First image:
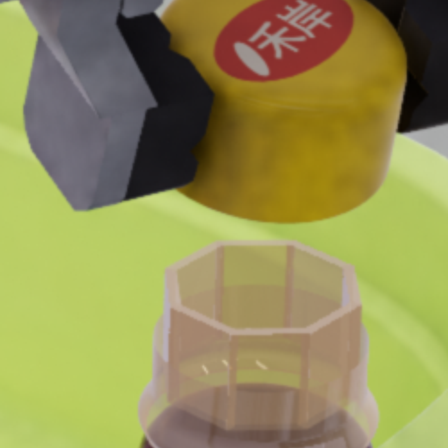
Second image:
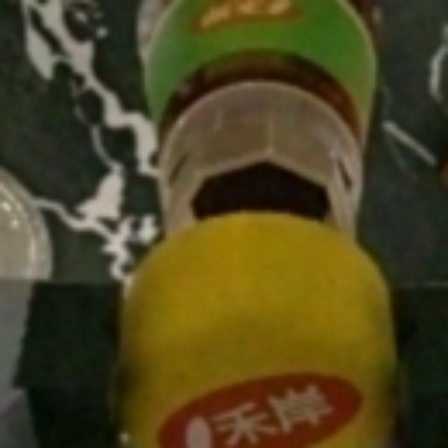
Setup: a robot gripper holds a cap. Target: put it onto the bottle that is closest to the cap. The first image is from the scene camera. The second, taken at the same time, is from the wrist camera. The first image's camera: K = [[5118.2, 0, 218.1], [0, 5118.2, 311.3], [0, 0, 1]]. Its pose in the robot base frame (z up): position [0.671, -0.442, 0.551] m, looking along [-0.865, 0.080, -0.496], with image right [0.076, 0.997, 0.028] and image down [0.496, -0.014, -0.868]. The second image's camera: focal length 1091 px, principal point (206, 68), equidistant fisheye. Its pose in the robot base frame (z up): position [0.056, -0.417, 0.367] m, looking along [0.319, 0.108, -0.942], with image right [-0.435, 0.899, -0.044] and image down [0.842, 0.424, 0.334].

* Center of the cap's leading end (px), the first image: (264, 146)
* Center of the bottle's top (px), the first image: (261, 286)
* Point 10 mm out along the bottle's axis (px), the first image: (264, 215)
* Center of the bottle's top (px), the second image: (259, 235)
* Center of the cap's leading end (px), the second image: (256, 314)
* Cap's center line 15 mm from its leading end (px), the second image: (257, 408)
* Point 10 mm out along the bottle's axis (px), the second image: (259, 273)
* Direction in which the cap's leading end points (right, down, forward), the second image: [0.03, -0.50, 0.86]
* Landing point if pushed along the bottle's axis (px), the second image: (257, 235)
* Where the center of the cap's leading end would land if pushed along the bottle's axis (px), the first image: (259, 286)
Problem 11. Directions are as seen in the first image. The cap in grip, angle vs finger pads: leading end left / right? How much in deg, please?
0°
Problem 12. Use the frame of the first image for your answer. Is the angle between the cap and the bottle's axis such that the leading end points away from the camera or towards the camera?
Away
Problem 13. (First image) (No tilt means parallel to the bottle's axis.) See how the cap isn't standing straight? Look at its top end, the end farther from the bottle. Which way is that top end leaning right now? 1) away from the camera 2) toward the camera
2
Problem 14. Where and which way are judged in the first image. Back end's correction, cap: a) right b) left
b
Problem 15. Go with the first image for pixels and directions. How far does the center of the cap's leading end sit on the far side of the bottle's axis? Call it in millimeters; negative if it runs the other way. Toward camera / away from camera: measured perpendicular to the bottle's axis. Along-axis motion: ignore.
0
